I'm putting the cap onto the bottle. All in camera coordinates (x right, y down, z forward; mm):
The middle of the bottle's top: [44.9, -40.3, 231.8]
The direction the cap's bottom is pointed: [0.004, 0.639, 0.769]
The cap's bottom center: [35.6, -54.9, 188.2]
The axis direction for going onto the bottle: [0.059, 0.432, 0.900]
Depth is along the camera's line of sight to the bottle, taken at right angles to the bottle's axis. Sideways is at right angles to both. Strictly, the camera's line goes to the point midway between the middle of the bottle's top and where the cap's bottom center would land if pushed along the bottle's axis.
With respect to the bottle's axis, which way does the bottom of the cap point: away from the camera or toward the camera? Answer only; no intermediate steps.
toward

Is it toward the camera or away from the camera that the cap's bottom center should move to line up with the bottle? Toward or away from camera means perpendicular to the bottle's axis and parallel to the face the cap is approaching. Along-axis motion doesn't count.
away

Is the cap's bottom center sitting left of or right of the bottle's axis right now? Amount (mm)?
left, 5.2 mm
